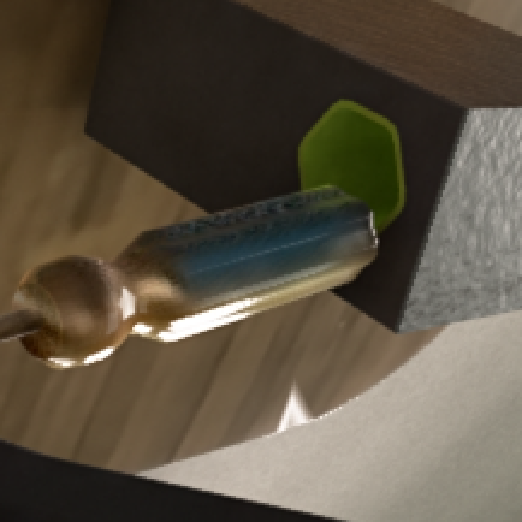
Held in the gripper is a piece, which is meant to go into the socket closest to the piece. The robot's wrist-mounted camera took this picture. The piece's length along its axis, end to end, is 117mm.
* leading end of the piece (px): (352, 229)
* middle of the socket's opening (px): (349, 175)
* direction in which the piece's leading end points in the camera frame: [0.72, -0.19, 0.67]
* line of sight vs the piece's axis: 41 degrees
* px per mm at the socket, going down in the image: 7.1
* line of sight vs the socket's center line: 42 degrees
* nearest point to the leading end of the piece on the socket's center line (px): (340, 175)
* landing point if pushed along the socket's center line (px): (361, 228)
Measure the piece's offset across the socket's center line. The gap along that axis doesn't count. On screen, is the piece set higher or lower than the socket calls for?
lower
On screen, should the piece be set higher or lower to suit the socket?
higher
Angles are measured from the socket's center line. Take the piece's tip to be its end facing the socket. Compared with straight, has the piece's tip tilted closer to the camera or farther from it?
Farther from the camera.
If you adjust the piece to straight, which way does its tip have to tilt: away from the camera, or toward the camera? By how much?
Toward the camera, 2 degrees
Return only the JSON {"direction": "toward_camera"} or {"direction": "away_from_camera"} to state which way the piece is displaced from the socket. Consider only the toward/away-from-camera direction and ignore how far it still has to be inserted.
{"direction": "toward_camera"}
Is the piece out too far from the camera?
No
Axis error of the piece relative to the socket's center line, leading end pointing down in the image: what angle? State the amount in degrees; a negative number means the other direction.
-6
